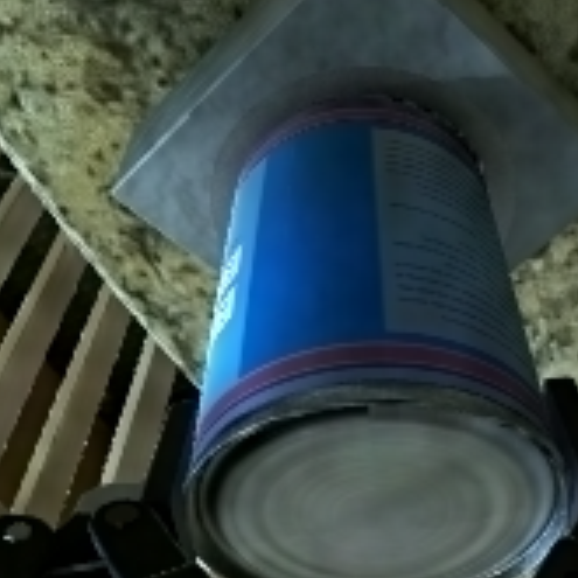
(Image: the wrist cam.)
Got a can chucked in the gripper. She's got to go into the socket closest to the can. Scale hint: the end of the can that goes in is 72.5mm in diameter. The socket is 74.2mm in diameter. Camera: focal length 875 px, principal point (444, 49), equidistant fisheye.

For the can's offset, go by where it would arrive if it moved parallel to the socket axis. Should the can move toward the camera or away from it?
away

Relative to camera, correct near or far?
Far

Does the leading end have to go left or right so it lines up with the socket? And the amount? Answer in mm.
Right, 0.8 mm

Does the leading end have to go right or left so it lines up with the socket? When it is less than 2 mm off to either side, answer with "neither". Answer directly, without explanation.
neither

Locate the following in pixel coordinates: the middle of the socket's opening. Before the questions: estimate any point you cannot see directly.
(364, 206)

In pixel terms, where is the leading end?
(361, 205)

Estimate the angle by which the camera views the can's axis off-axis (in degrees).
34°

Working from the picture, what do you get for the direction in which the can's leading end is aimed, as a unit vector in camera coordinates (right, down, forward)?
[-0.11, -0.40, 0.91]

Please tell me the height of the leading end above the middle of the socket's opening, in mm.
4.7 mm

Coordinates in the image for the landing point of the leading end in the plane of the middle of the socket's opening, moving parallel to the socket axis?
(360, 196)

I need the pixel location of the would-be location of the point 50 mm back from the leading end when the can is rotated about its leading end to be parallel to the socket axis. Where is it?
(368, 319)

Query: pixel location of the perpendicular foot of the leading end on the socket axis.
(364, 215)
